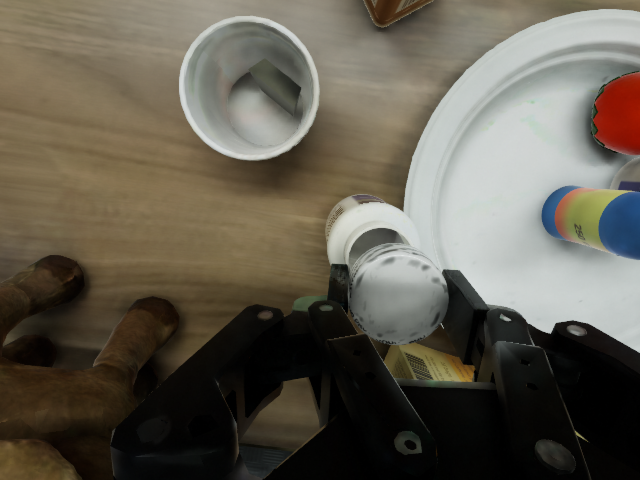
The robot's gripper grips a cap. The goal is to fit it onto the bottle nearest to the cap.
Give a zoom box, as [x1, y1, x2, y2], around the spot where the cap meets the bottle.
[290, 180, 500, 390]
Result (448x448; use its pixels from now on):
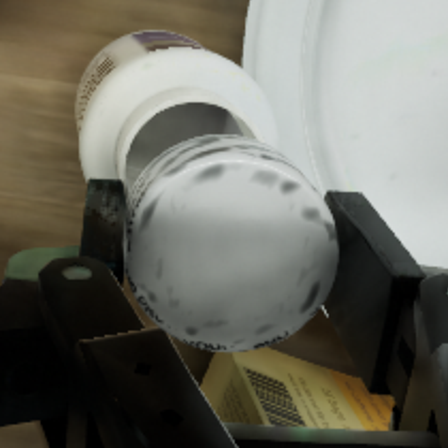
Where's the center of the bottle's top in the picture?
(194, 170)
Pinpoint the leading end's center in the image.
(219, 224)
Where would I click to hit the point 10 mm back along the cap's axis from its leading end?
(226, 242)
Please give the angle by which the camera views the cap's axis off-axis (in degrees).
21
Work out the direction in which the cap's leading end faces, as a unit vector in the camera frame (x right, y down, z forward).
[0.05, -0.23, 0.97]
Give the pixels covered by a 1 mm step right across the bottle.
4.9
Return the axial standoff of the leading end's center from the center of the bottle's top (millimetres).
5.4
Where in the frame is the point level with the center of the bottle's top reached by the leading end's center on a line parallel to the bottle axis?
(214, 217)
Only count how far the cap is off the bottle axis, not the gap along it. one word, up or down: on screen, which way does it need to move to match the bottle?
up
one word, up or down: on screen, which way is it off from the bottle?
down
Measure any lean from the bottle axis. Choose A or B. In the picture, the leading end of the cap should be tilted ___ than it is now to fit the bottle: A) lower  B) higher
A
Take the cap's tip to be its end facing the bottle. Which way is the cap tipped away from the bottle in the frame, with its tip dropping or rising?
rising
